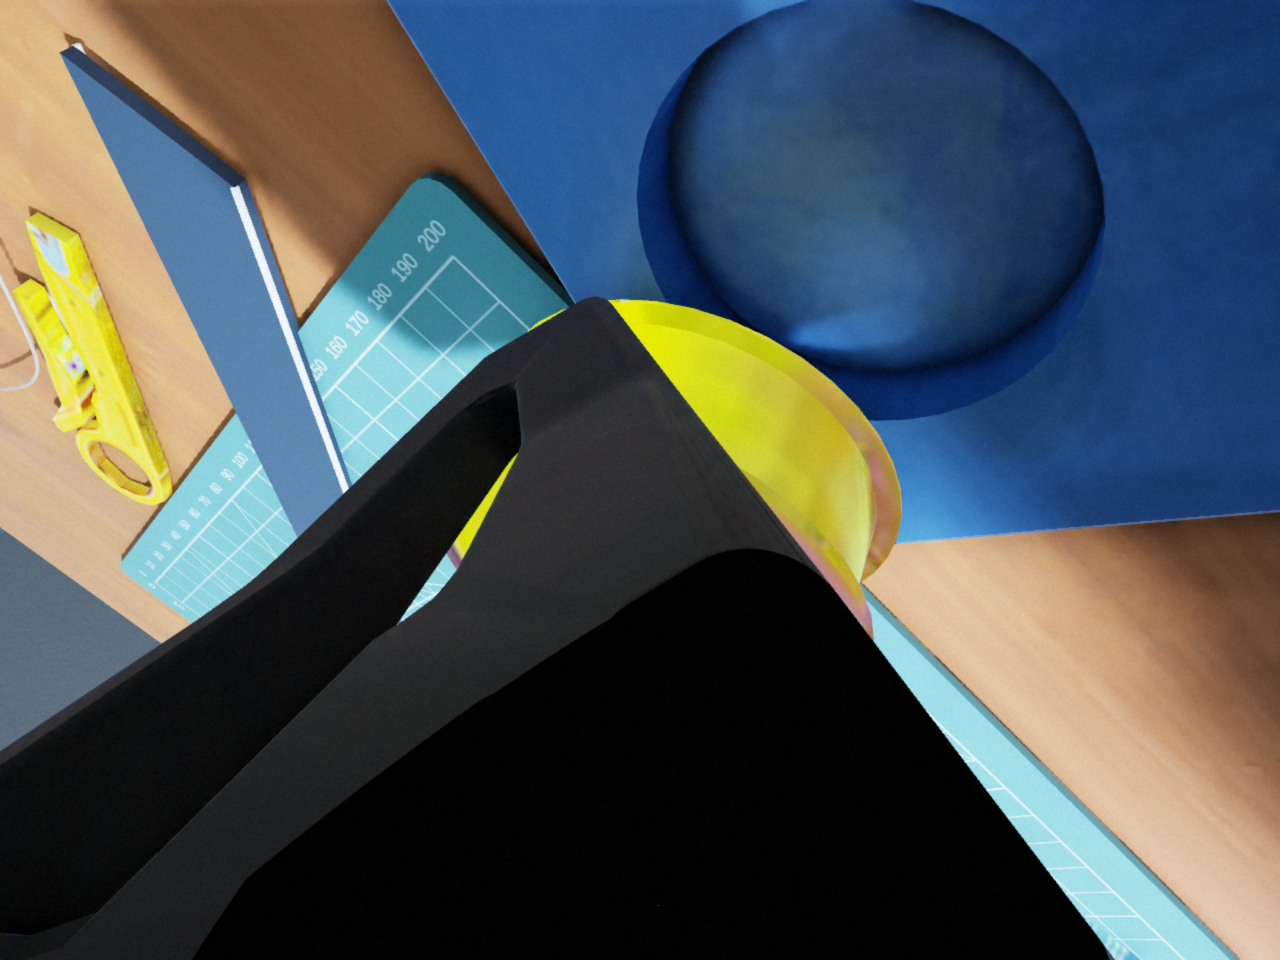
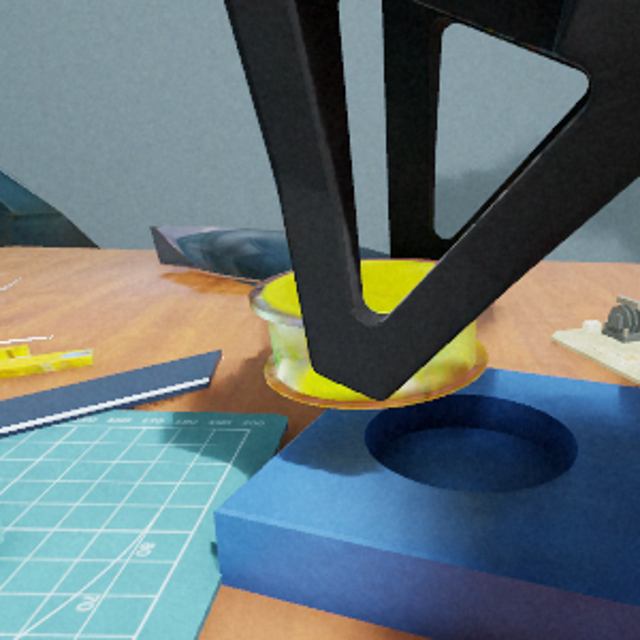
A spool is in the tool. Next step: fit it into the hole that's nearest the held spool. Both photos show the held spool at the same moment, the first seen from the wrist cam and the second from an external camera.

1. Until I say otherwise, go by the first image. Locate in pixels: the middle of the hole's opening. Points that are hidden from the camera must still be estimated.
[849, 241]
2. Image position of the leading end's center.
[688, 471]
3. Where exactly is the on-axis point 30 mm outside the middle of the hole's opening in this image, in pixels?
[772, 411]
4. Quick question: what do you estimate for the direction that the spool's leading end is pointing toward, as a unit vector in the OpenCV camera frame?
[0.38, -0.72, 0.57]
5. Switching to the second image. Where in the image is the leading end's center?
[377, 358]
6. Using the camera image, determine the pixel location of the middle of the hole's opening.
[470, 435]
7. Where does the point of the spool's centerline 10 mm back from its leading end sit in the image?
[374, 315]
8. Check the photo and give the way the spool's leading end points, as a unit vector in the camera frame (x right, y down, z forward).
[0.04, 0.92, 0.39]
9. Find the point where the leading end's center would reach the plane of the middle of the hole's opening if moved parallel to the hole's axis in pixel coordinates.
[376, 444]
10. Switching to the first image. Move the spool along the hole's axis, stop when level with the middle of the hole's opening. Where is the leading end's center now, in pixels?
[744, 362]
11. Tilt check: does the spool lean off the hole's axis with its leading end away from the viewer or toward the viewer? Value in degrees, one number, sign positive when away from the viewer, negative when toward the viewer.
-5
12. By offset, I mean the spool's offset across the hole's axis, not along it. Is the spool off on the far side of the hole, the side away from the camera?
Yes
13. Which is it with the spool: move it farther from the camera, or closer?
Move it closer to the camera, 22.4 mm.
